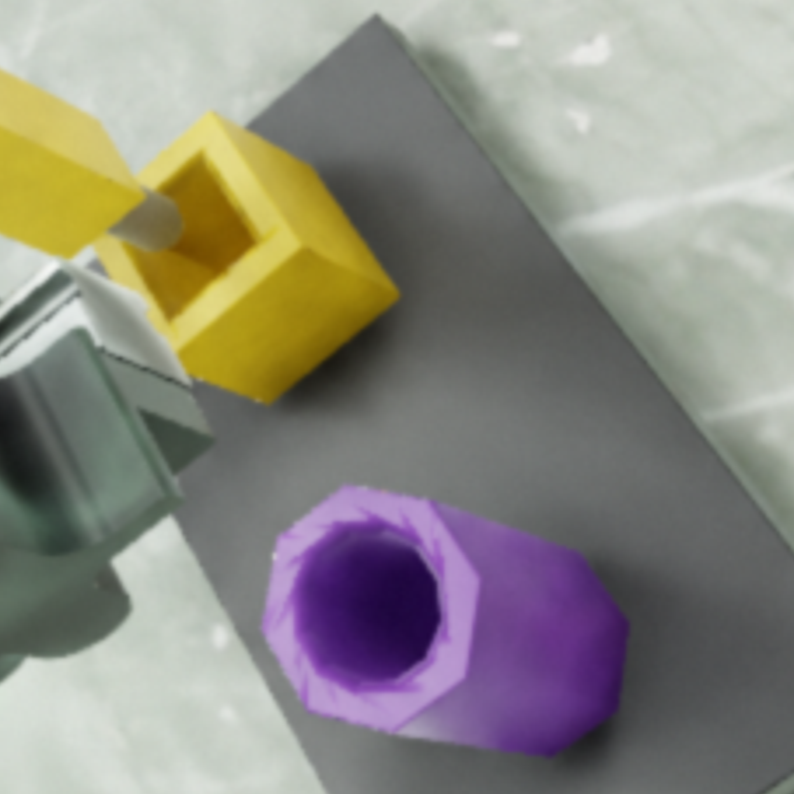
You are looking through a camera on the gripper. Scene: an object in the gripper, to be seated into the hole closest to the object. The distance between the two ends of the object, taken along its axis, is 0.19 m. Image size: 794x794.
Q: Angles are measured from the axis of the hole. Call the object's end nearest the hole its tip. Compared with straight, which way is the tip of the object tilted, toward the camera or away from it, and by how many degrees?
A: Away from the camera, 2°
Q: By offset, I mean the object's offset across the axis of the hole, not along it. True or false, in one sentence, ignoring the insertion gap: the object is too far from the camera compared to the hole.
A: True, it is too far from the camera.
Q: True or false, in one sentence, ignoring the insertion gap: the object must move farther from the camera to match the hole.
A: False, it must not move farther from the camera.
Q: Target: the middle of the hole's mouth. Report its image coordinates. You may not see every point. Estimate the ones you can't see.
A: [186, 234]
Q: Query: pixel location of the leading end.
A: [166, 228]
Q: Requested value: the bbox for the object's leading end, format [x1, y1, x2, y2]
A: [145, 204, 187, 252]
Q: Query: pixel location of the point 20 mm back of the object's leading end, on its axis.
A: [91, 194]
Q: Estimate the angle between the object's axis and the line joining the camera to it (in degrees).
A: 32
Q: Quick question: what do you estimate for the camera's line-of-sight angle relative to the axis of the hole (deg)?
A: 34
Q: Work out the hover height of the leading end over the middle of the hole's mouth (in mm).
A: 1
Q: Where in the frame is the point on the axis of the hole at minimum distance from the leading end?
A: [181, 232]
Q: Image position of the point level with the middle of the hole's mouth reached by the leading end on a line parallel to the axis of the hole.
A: [170, 230]
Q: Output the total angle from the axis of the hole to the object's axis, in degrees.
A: 2
